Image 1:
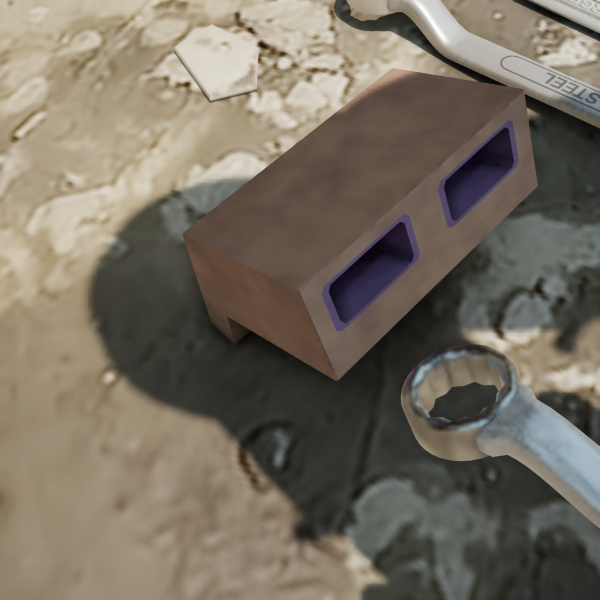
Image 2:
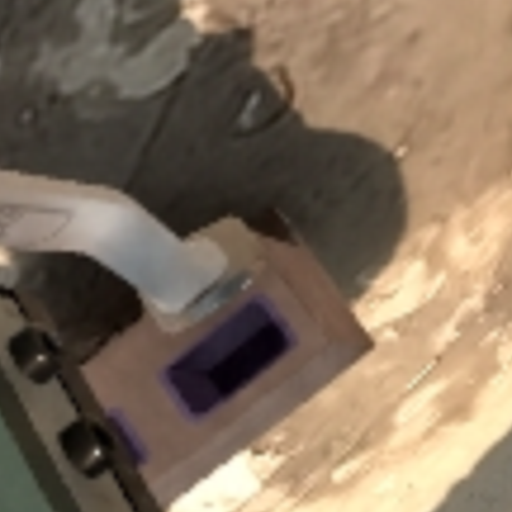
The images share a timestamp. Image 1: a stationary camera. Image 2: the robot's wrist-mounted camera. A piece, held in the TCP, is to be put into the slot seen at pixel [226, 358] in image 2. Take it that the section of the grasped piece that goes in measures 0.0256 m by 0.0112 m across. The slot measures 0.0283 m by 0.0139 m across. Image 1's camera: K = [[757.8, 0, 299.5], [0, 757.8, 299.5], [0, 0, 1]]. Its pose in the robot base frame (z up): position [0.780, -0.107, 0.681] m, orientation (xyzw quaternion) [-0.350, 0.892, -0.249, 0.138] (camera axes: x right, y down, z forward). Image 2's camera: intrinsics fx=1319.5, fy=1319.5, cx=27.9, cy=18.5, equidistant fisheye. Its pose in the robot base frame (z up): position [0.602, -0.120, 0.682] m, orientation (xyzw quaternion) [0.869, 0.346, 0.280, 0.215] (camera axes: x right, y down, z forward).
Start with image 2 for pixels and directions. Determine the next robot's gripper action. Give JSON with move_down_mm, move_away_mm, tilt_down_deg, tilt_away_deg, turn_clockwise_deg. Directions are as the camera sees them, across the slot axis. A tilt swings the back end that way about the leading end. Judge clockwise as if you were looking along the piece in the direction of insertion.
{"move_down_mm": 17.9, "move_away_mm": 4.5, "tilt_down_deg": -4, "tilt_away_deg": 3, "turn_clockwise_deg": 0}
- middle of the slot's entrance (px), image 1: (373, 272)
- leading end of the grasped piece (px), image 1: (419, 380)
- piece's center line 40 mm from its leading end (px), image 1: (575, 452)
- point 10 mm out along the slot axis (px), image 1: (402, 285)
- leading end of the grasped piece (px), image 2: (220, 275)
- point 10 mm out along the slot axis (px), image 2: (212, 358)
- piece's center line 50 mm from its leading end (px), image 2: (140, 274)
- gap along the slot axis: 27 mm
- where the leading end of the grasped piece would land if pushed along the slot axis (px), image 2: (256, 283)
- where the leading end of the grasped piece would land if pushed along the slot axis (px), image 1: (340, 338)
